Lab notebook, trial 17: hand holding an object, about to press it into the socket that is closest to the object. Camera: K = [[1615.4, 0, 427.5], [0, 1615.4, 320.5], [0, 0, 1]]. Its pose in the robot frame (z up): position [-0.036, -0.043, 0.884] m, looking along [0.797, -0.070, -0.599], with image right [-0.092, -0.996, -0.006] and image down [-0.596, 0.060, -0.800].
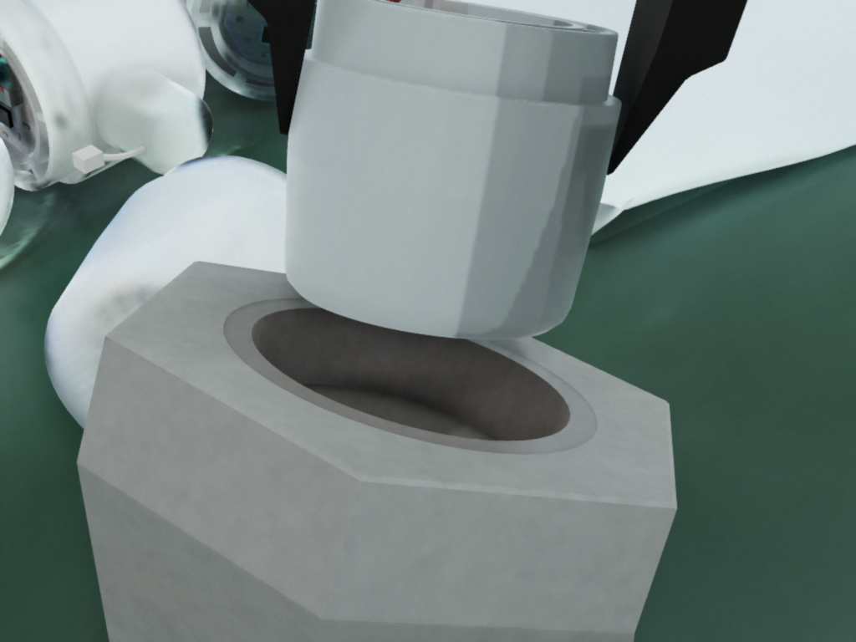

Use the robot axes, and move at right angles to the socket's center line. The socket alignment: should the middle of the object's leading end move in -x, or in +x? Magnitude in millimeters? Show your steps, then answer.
Move right ≈ 1.0 mm, along [-0.25, -0.94, -0.23]
Move away from the camera ≈ -23.1 mm, along [0.92, -0.16, -0.36]
x: 1.0 × -0.25 + -23.1 × 0.92 = -21.5 mm
Final answer: -x, 21.5 mm
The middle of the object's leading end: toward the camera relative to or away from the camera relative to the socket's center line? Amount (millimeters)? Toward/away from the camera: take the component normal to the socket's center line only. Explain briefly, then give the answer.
Leading end at (424, 304), socket at (412, 369)
Gap along the axis ≈ 5.6 mm
Pushed straight in, it lands at (416, 332)
Its miss has a component of 37.1 px away from the camera
Scale that way ≈ 1.61 px/mm
Offset = 37.1 / 1.61 = 23.0 mm
Final answer: away, 23.0 mm
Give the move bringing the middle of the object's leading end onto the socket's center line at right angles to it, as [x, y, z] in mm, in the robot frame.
[-21.5, 2.6, 8.2]
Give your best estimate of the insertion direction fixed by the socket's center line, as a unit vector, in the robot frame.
[-0.31, 0.30, -0.90]
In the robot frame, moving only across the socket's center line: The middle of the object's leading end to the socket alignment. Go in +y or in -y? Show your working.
Move right ≈ 1.0 mm, along [-0.25, -0.94, -0.23]
Move away from the camera ≈ -23.1 mm, along [0.92, -0.16, -0.36]
y: 1.0 × -0.94 + -23.1 × -0.16 = 2.8 mm
Final answer: +y
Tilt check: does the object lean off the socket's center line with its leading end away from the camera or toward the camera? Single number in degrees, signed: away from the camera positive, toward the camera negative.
-2
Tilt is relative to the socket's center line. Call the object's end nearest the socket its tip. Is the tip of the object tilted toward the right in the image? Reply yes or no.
yes
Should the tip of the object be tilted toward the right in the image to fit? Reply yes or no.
no
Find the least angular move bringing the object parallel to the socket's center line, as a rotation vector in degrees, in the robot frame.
[6, -3, -3]
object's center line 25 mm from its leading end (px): (444, 174)
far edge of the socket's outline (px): (424, 325)
